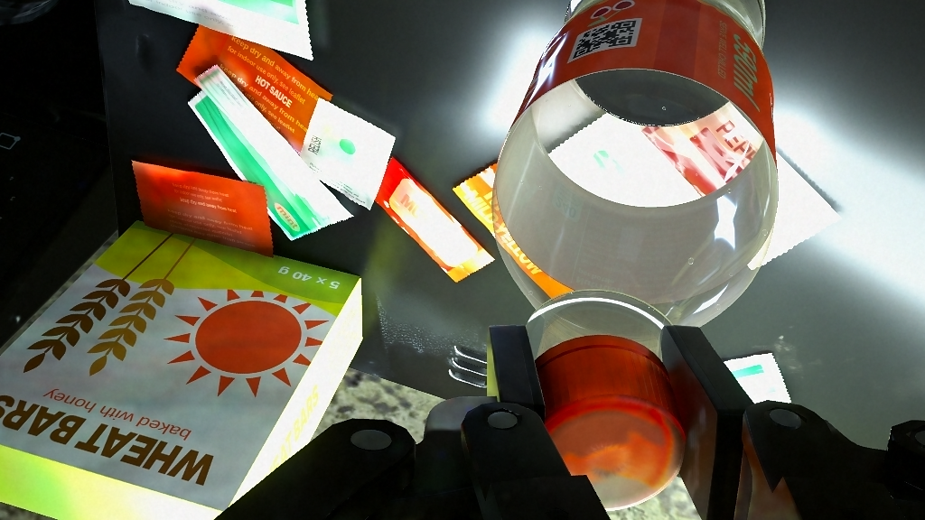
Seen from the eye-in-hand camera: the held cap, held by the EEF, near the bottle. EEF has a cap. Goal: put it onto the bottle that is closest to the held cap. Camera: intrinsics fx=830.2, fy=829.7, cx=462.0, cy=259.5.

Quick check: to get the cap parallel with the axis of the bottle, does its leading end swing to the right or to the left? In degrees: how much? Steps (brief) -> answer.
Leading end at (594, 395)
10 mm back along its center line: (601, 431)
If it were straight, that would be at (587, 434)
The difference has a component of 13.3 px to the right
At about 5.54 px/mm, that's 13.3 / 5.54 = 2.4 mm
Its back end leans asin(2.4 / 10) = 14° that way, so its leading end points to the left
So: Right, 14 degrees
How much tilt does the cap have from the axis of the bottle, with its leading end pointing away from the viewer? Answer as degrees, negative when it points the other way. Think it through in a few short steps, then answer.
Leading end at (594, 395)
10 mm back along its center line: (601, 431)
If it were straight, that would be at (587, 434)
The difference has a component of 4.1 px toward the viewer
At about 3.6 px/mm, that's 4.1 / 3.6 = 1.1 mm
Its back end leans asin(1.1 / 10) = 6° that way, so its leading end points away from the viewer
So: 6
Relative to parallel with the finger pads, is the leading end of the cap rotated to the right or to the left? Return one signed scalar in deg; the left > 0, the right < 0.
-1
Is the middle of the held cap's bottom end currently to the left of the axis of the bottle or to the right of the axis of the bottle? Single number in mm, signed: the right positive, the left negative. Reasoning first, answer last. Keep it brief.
Leading end at (594, 395), bottle at (601, 357)
Gap along the axis ≈ 10.4 mm
Pushed straight on, it lands at (600, 358)
Its miss has a component of 0.4 px to the left
Scale that way ≈ 5.01 px/mm
Offset = 0.4 / 5.01 = 0.1 mm
So: -0.1
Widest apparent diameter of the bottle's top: 165 px
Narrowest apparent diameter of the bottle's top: 117 px
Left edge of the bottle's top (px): (521, 341)
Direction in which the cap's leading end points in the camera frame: [0.01, -0.53, 0.85]
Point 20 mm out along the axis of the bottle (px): (588, 431)
